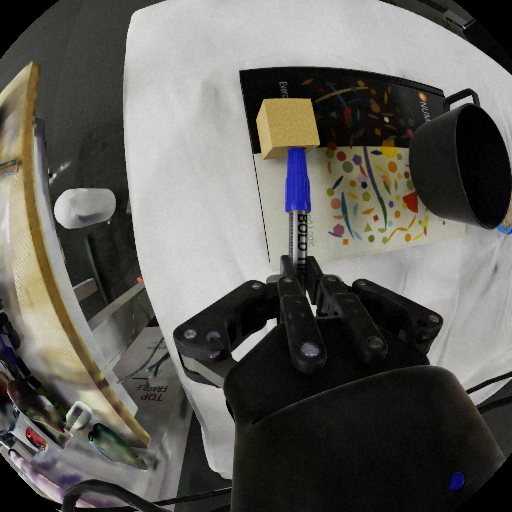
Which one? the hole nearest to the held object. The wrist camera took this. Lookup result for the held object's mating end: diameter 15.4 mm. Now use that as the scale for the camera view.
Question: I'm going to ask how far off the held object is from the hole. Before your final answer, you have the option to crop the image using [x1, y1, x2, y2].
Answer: [240, 130, 340, 230]
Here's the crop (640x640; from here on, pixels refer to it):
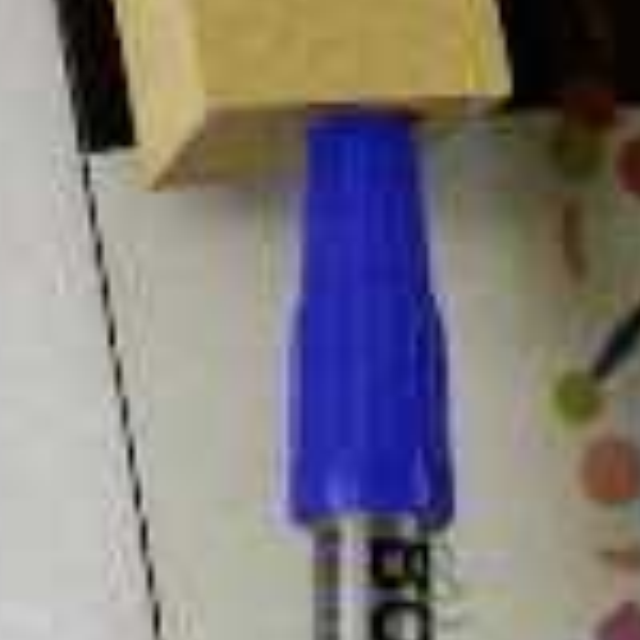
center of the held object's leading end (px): (360, 131)
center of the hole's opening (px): (361, 125)
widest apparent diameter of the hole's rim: 134 px
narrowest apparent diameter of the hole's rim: 29 px
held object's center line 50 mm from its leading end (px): (371, 523)
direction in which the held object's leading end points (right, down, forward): [0.01, -1.00, -0.02]
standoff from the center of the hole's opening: 1.6 mm
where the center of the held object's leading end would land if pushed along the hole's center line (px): (358, 119)
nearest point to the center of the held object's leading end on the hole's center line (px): (363, 137)

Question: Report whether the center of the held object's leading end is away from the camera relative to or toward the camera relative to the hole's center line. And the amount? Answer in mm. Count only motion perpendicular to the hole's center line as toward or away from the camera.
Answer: Can't tell exactly from this view: somewhere between 12.0 mm toward and 3.0 mm away. A closer look or another angle would help.

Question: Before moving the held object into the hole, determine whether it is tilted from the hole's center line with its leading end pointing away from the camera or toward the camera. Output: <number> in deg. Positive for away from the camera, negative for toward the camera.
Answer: 13

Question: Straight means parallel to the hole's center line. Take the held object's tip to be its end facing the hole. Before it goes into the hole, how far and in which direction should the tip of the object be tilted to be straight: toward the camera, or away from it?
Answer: 13° toward the camera

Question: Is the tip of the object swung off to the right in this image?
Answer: Yes.

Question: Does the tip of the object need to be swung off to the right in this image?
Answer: No.
